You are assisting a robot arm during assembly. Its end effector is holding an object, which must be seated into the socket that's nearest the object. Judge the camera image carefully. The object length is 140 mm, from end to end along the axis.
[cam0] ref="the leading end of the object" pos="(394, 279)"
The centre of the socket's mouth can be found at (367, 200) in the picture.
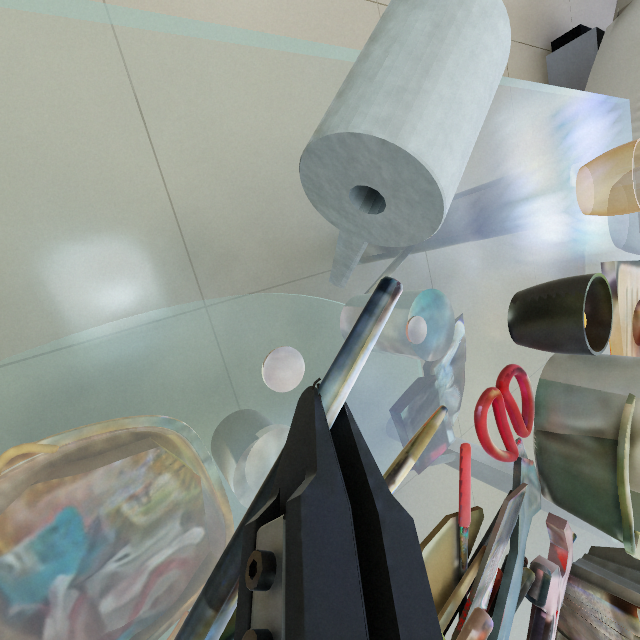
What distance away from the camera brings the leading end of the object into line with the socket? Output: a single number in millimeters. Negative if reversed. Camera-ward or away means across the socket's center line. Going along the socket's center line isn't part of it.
-3.1
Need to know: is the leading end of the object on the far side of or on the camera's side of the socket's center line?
Far side
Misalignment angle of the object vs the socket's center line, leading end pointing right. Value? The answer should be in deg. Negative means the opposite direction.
4
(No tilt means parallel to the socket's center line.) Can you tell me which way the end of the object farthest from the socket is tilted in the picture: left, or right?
Left
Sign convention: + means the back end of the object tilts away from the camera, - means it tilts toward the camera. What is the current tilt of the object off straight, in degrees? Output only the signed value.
+16
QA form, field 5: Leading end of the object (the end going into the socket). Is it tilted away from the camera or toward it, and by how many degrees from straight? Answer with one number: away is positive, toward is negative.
-16°
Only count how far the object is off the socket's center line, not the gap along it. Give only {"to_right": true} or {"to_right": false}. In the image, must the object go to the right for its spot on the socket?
{"to_right": false}
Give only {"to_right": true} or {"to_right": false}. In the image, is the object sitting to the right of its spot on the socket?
{"to_right": true}
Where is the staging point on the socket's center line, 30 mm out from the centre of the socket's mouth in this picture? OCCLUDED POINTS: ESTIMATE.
(324, 288)
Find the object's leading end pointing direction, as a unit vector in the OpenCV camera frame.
[0.48, -0.88, -0.04]
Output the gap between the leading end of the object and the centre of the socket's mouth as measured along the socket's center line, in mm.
17.9 mm
